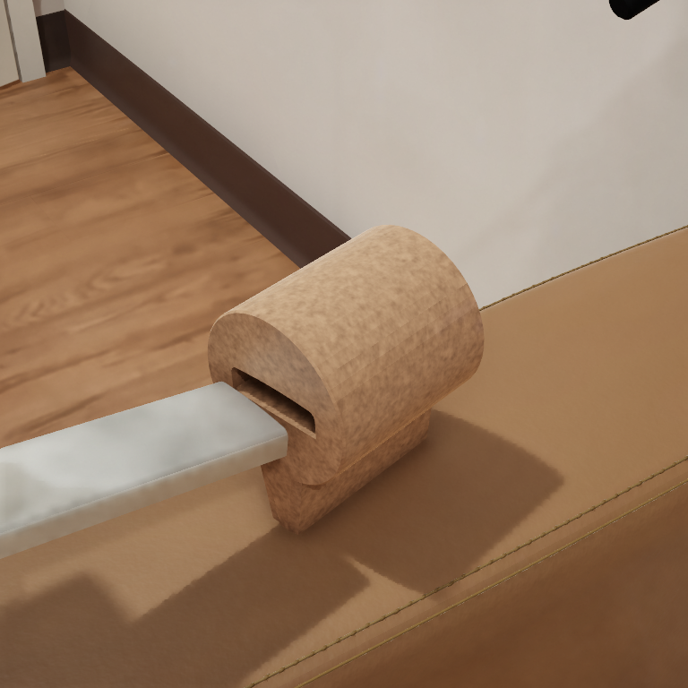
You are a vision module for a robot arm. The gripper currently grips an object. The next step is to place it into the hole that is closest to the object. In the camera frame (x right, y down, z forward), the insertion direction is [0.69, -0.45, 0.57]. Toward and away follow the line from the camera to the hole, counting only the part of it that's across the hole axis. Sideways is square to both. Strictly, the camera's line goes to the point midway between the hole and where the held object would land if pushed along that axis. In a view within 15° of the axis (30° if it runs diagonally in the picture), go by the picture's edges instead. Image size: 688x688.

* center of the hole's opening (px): (272, 400)
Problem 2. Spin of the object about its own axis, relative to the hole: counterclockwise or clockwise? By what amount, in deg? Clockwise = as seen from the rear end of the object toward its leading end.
counterclockwise, 1°
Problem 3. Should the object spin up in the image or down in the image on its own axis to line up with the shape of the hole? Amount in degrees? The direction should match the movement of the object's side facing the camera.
down, 1°
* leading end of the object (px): (253, 414)
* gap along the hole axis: 4.8 mm
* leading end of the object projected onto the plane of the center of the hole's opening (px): (267, 405)
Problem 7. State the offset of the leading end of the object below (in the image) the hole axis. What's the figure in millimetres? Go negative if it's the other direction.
0.4
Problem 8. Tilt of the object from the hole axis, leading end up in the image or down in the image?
down
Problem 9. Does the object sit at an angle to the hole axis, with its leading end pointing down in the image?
yes
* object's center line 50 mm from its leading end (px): (69, 475)
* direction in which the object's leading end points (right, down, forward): [0.77, -0.23, 0.60]
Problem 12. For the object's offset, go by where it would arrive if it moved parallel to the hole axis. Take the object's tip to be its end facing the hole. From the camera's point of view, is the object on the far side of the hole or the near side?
The far side
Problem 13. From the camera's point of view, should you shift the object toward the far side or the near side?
The near side
